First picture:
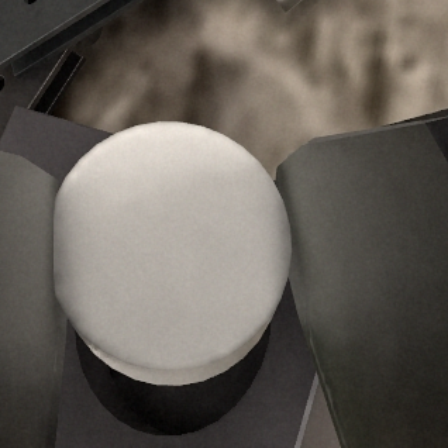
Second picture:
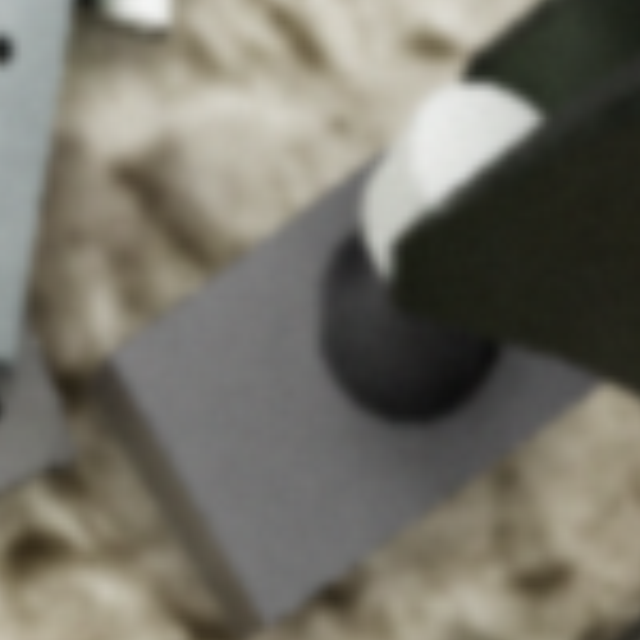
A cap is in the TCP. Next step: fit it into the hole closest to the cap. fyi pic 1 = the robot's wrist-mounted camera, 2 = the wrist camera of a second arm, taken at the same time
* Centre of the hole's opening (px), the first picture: (167, 310)
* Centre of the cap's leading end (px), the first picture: (169, 264)
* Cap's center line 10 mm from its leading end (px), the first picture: (168, 244)
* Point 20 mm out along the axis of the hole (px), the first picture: (101, 284)
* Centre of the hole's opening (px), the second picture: (412, 316)
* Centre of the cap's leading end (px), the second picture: (443, 241)
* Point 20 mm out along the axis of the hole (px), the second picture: (456, 277)
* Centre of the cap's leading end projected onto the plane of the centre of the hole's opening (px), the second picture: (416, 267)
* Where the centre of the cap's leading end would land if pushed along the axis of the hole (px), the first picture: (205, 282)
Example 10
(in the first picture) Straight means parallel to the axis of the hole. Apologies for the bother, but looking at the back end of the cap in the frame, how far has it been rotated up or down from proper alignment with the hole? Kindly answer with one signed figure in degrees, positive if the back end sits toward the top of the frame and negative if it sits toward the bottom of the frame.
+11°
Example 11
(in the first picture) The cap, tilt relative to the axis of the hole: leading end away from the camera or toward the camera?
Away
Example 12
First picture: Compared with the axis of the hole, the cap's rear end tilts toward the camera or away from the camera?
Toward
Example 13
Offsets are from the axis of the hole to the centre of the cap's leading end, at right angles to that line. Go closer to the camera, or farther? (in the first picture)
Farther.
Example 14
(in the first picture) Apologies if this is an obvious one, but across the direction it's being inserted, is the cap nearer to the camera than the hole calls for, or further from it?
nearer
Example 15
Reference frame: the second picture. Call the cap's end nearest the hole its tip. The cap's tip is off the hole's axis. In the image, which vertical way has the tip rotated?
Down
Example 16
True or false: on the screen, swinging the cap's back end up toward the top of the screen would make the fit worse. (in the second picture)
True
